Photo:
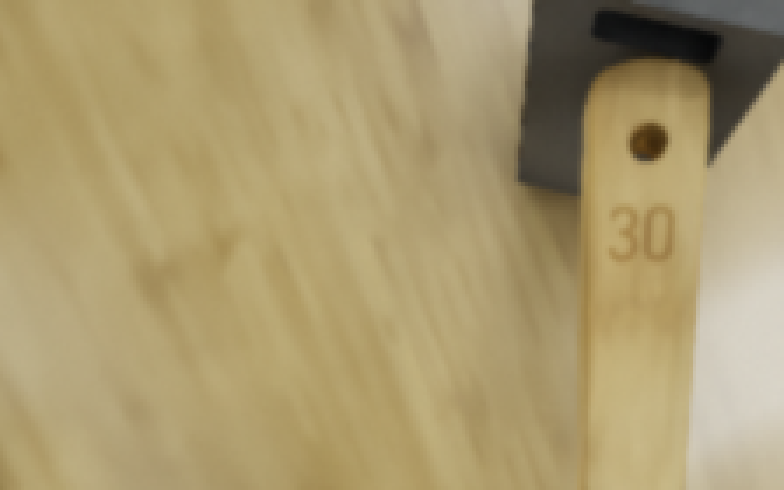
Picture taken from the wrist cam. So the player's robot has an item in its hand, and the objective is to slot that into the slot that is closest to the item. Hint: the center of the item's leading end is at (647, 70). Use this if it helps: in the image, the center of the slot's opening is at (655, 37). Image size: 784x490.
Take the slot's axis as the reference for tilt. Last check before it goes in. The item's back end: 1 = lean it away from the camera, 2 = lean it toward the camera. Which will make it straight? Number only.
1
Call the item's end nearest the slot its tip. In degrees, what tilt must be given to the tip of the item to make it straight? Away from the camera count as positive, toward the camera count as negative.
-12°
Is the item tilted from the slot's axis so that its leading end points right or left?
left
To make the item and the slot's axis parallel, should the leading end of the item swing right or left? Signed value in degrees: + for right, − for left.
+13
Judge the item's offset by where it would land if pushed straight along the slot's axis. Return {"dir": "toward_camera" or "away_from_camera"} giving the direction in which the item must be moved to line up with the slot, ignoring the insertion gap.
{"dir": "toward_camera"}
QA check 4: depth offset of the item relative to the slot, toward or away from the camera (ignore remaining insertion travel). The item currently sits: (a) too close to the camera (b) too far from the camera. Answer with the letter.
b
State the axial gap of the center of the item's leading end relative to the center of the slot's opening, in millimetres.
2.3 mm
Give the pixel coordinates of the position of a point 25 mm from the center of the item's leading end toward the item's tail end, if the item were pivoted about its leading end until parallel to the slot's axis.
(611, 206)
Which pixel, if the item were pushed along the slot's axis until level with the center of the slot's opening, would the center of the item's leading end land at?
(650, 57)
